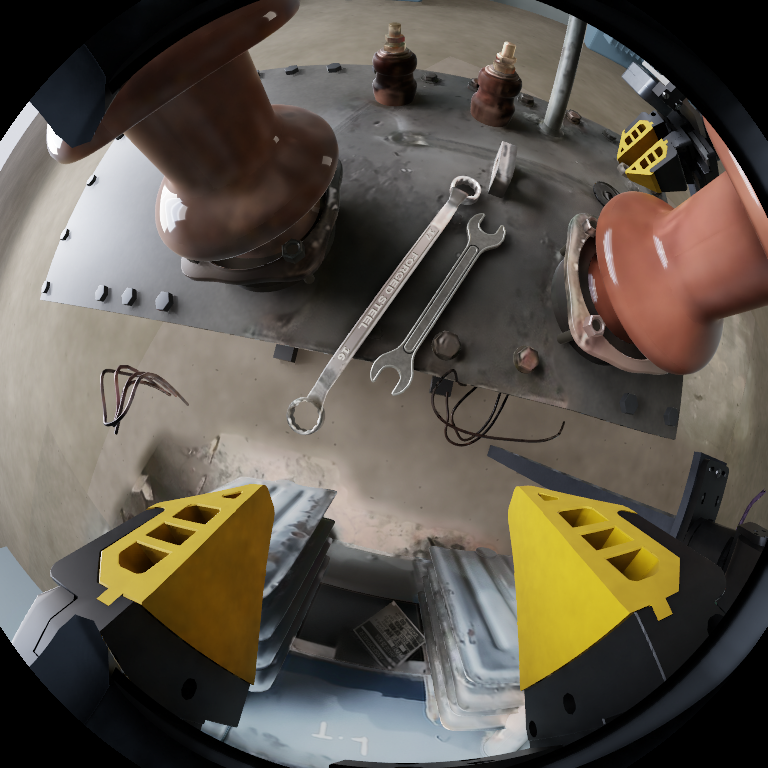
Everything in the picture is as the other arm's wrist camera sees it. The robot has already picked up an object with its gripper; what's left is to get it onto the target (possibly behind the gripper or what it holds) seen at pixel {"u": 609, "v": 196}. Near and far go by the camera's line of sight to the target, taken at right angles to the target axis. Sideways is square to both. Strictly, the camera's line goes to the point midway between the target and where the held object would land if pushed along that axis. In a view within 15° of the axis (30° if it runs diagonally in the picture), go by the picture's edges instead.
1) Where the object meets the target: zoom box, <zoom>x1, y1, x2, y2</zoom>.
<zoom>550, 140, 650, 240</zoom>
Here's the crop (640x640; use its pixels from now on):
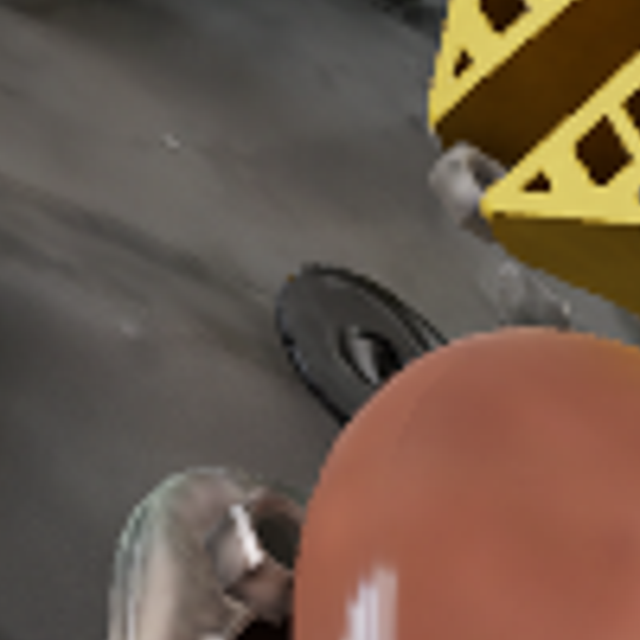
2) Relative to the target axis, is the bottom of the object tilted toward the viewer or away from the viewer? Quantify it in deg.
3 deg toward
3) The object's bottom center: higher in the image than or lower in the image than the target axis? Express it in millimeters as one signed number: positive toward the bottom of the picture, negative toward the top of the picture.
-8.5
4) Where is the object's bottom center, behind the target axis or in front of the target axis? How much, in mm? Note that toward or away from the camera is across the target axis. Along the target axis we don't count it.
Hard to tell from this view: probably between 8.0 mm behind and 18.0 mm behind. A closer look or another angle would help.
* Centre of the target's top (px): [381, 360]
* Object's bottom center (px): [464, 203]
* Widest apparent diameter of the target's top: 251 px
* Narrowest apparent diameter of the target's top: 124 px
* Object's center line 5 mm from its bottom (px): [482, 188]
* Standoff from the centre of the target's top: 31.2 mm
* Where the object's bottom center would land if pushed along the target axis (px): [375, 297]
